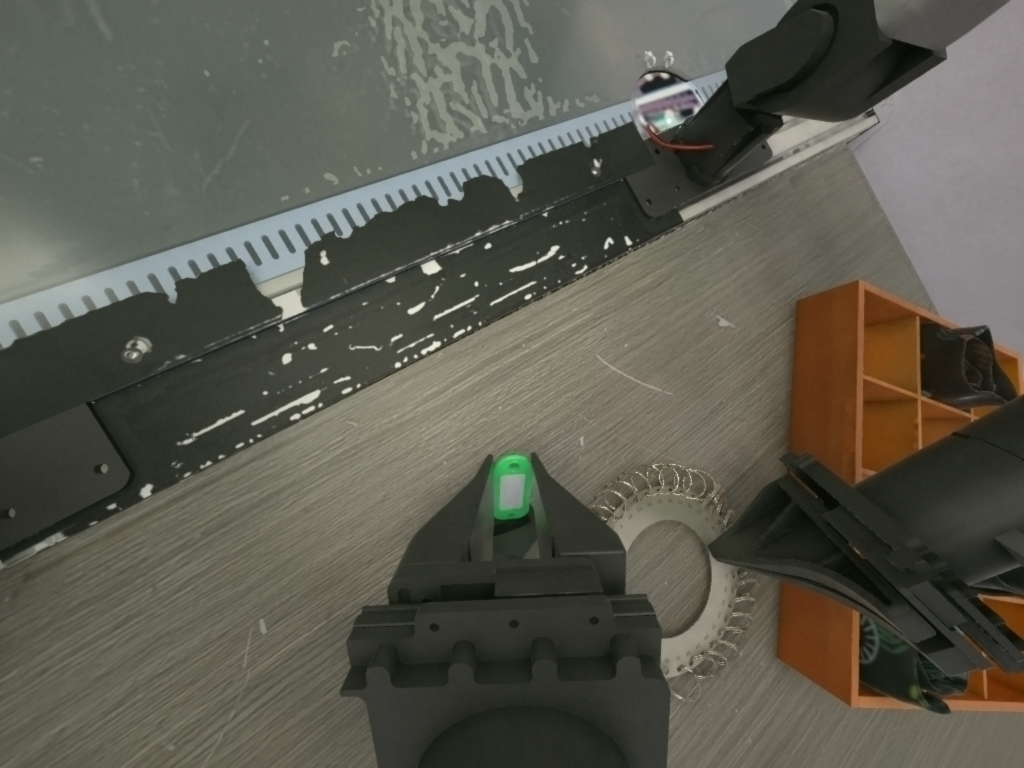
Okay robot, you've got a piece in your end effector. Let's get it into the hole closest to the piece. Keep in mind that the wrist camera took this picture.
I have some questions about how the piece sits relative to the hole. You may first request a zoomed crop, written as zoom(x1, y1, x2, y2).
zoom(460, 450, 590, 580)
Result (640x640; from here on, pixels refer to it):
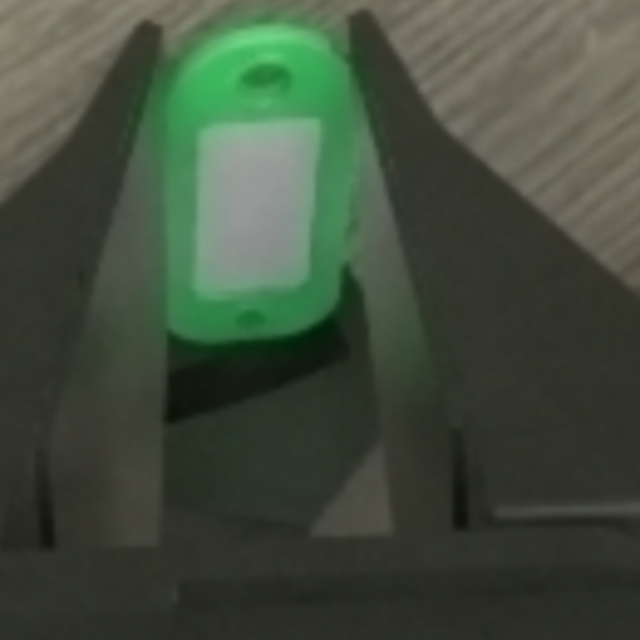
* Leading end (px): (247, 333)
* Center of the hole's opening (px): (244, 372)
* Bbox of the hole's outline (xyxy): [136, 317, 348, 428]
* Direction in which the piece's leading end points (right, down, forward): [-0.04, 0.86, 0.50]
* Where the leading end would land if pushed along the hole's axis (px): (248, 352)
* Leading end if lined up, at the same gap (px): (243, 354)
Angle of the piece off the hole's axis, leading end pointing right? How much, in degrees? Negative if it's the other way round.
-5
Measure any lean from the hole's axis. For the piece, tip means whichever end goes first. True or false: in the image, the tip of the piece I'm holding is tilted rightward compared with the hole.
False
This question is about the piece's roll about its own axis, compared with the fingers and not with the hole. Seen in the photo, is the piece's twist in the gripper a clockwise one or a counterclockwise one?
It's a counterclockwise twist.
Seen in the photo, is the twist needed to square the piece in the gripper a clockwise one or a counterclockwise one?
It's a clockwise twist.
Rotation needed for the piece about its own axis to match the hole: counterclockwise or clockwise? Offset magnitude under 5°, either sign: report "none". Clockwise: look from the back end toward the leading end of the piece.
Counterclockwise
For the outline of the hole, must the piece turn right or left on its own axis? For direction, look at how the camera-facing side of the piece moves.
Right
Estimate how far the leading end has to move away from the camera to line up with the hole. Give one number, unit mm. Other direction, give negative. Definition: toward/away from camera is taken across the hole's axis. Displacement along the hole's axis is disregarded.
-2.9
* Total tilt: 5°
